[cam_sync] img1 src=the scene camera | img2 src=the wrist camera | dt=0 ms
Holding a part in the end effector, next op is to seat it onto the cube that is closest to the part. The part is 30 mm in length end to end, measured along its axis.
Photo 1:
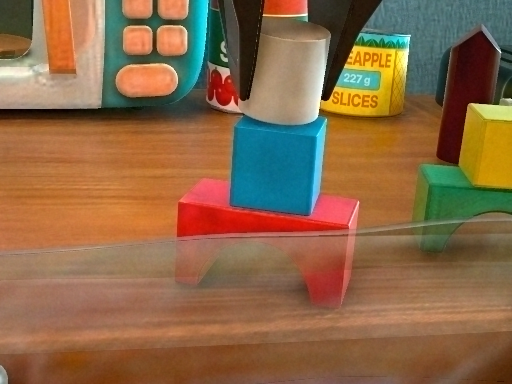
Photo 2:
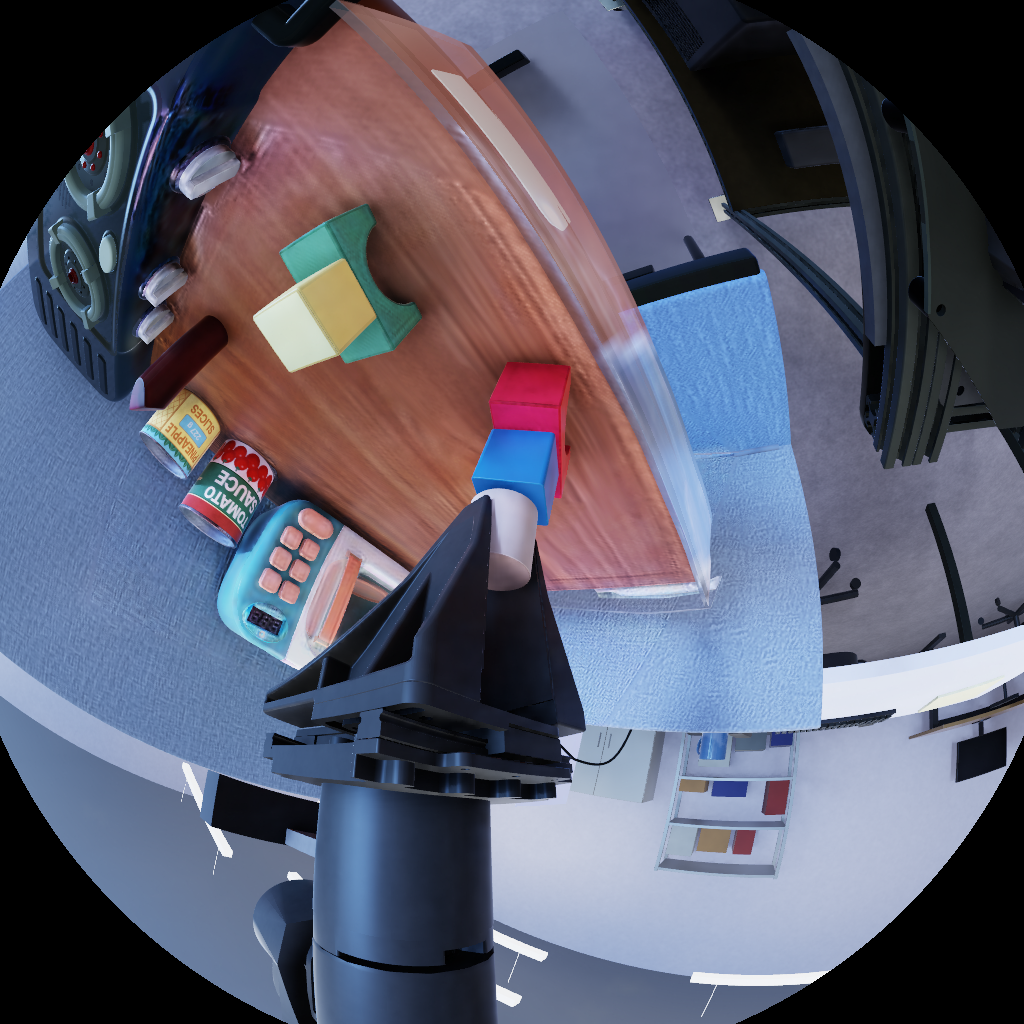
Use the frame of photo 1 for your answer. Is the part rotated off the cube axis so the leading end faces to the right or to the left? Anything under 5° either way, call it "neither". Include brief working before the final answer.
Leading end at (277, 110)
20 mm back along its center line: (285, 56)
If it were straight, that would be at (282, 54)
The difference has a component of 3.1 px to the right
At about 2.9 px/mm, that's 3.1 / 2.9 = 1.1 mm
Its tail end leans asin(1.1 / 20) = 3° that way, so its leading end points to the left
Answer: neither
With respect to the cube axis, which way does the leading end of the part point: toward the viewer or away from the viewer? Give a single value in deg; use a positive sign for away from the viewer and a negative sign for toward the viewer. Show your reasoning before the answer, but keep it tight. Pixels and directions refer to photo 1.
Leading end at (277, 110)
20 mm back along its center line: (285, 56)
If it were straight, that would be at (282, 54)
The difference has a component of 1.2 px toward the viewer
At about 0.46 px/mm, that's 1.2 / 0.46 = 2.6 mm
Its tail end leans asin(2.6 / 20) = 7° that way, so its leading end points away from the viewer
Answer: 7
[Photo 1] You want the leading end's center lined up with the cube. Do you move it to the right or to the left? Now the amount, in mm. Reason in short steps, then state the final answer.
Leading end at (277, 110), cube at (281, 121)
Gap along the axis ≈ 3.1 mm
Pushed straight on, it lands at (277, 119)
Its miss has a component of 4.8 px to the left
Scale that way ≈ 2.83 px/mm
Offset = 4.8 / 2.83 = 1.7 mm
Answer: 1.7 mm right
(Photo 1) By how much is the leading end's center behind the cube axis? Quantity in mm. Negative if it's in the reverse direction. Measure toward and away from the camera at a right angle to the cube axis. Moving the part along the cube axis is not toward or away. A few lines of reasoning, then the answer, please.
Photo 1: leading end at (277, 110), cube at (281, 121)
Photo 2: leading end at (504, 511), cube at (511, 503)
Let g be the gap along the axis, d the offset away from photo 1's camera, and s the offset to the right in photo 1
s ≈ -1.7 mm
In photo 1 it looks 3.7 mm out along the axis: 0.97 g + 0.23 d = 3.7
In photo 2 it looks -1.9 mm across the axis (right is positive): -0.89 d - 0.45 s = -1.9
Solving: g = 3.1 mm, d = 3.0 mm
Answer: 3.0
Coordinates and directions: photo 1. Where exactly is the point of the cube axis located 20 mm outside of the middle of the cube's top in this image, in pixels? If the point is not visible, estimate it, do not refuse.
(286, 64)
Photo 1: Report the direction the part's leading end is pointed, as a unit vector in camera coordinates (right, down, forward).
[-0.12, 0.90, 0.43]
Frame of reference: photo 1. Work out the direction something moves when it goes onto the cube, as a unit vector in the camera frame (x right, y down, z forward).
[-0.07, 0.95, 0.31]
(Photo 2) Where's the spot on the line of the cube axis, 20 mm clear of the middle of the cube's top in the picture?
(498, 544)
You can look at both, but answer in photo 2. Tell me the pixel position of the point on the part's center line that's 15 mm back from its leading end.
(498, 540)
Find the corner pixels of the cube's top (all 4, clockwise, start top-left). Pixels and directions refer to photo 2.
(470, 477), (543, 484), (548, 526), (484, 518)
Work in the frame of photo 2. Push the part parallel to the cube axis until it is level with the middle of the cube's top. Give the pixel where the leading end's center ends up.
(505, 505)
